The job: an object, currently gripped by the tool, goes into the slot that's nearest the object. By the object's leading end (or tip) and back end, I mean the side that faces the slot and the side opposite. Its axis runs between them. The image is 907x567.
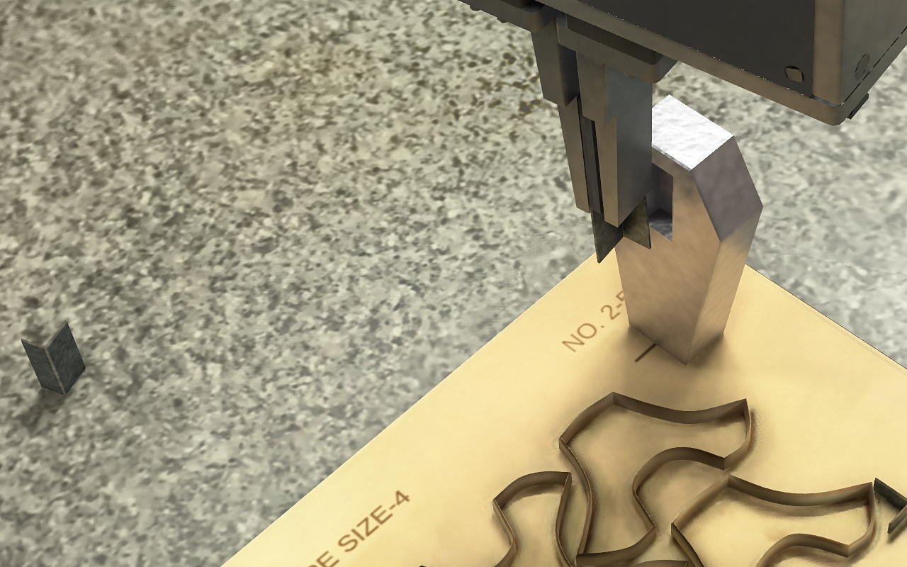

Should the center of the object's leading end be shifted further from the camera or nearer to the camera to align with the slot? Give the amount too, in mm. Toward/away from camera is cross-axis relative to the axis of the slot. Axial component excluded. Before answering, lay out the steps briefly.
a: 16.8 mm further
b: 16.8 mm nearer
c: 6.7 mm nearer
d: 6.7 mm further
Leading end at (633, 210), slot at (657, 199)
Gap along the axis ≈ 11.5 mm
Pushed straight in, it lands at (663, 186)
Its miss has a component of 12.4 px nearer to the camera
Scale that way ≈ 1.86 px/mm
Offset = 12.4 / 1.86 = 6.7 mm
Answer: d

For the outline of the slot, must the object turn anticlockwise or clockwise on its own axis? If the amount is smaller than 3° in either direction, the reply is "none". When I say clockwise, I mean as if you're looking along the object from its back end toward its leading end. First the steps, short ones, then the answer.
Across its leading end, its midline runs from (619, 203) to (648, 217)
Matched to the slot, that would run from (619, 203) to (648, 218)
So it's rolled about 2° anticlockwise
Answer: none

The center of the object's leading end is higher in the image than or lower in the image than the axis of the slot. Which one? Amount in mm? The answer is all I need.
1.6 mm higher

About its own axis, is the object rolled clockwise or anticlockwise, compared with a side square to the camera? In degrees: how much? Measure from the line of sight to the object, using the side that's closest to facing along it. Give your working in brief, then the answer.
Across its leading end, its midline runs from (619, 203) to (648, 217)
Square to the camera, that would run from (620, 198) to (647, 222)
So it's rolled about 29° anticlockwise
Answer: 29° anticlockwise

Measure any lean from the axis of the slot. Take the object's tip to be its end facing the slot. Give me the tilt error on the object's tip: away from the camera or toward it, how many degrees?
Away from the camera, 2°

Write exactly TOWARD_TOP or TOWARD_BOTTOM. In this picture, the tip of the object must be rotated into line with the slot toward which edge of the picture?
TOWARD_BOTTOM

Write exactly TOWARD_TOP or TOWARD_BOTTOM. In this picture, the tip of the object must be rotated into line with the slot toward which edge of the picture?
TOWARD_BOTTOM
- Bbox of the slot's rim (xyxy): [642, 155, 673, 241]
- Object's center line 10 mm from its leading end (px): (611, 235)
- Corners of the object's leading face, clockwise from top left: (615, 172), (645, 186), (651, 247), (623, 233)
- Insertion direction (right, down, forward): [0.72, -0.57, 0.39]
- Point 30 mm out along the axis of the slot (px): (580, 261)
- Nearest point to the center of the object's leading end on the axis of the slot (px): (628, 222)
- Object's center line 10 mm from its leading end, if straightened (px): (607, 231)
